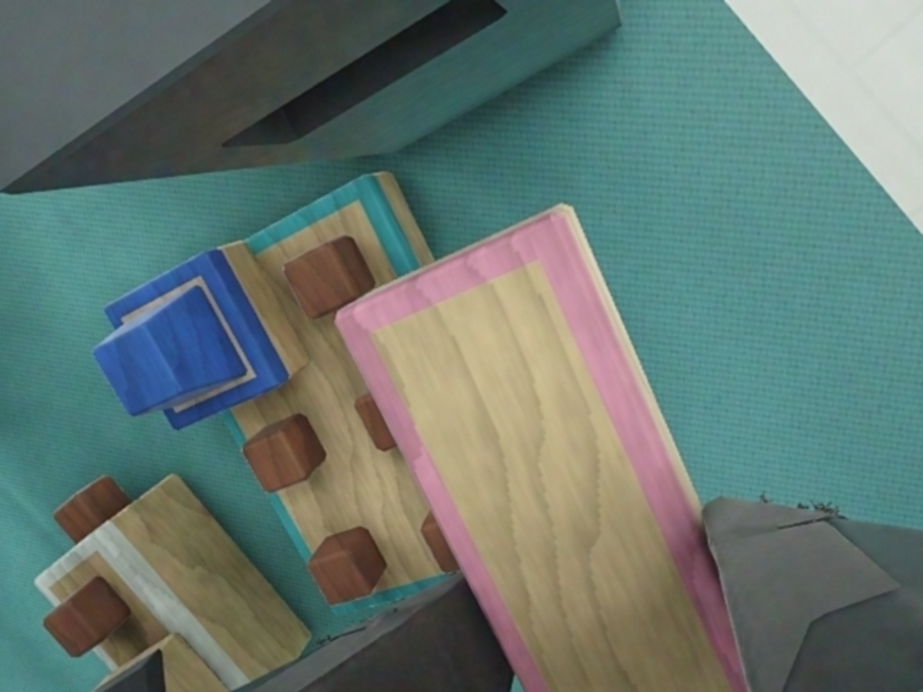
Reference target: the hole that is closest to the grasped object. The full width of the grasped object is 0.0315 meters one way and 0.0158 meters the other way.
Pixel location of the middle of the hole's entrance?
[367, 78]
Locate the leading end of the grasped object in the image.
[451, 256]
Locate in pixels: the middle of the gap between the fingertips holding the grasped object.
[594, 530]
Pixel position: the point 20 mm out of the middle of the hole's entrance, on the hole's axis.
[442, 233]
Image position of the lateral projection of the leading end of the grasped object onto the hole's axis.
[453, 256]
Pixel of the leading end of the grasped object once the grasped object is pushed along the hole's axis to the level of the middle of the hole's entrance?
[368, 86]
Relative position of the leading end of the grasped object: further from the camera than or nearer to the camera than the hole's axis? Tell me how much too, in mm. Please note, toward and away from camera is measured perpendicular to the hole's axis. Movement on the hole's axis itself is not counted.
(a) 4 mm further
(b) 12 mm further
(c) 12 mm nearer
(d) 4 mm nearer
a
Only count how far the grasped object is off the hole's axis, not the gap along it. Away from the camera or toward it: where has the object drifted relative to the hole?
Away from it
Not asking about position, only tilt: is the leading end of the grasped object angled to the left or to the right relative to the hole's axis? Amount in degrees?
right, 1°
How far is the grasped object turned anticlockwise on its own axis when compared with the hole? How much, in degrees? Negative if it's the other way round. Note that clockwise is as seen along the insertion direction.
-1
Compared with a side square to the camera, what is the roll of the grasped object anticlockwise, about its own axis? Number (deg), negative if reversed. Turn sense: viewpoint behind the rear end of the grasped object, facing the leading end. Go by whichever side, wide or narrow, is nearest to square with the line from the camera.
+17
